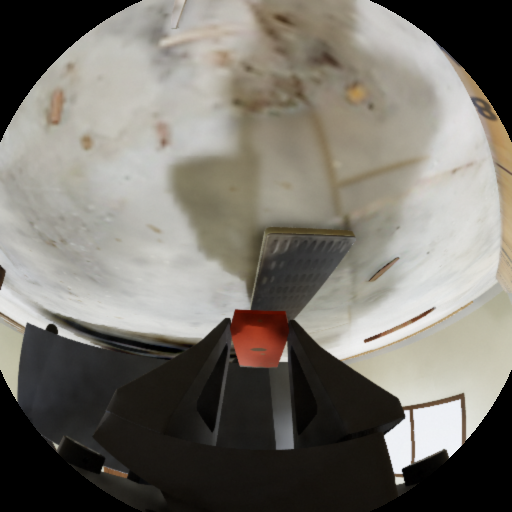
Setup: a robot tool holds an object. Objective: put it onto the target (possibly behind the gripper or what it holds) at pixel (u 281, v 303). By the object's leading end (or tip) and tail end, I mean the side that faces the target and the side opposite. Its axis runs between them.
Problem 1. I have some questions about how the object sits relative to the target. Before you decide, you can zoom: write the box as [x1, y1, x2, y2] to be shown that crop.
[90, 70, 400, 380]
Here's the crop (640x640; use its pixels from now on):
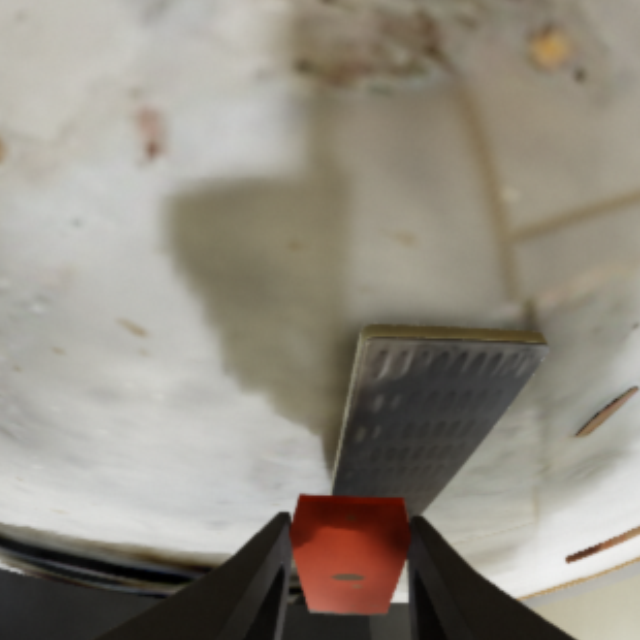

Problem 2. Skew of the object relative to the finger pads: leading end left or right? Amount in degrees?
Hard to tell from this view: probably between 66° left and 13° right. I'd look again from closer, or from another side.

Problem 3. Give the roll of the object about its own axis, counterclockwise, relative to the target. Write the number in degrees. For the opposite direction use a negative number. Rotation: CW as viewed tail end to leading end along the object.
6

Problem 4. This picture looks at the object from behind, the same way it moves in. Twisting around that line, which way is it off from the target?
Counterclockwise.

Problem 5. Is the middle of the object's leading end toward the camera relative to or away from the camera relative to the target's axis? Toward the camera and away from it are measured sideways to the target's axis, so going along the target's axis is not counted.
Toward

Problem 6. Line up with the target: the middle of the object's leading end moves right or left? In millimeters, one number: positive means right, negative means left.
20.8

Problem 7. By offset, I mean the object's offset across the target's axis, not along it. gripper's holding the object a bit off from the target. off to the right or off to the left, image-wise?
to the left

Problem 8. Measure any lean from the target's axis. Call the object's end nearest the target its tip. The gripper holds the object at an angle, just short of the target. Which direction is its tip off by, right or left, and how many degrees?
Right, 6 degrees

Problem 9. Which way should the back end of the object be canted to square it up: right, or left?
It should be canted right.

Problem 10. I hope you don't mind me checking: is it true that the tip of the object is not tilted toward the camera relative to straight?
Yes
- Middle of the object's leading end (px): [349, 573]
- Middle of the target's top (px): [395, 481]
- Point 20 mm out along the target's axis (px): [402, 529]
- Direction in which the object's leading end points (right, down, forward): [0.05, -0.67, 0.74]
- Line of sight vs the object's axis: 69°
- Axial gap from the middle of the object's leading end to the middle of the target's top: 37.2 mm
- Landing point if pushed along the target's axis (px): [341, 476]
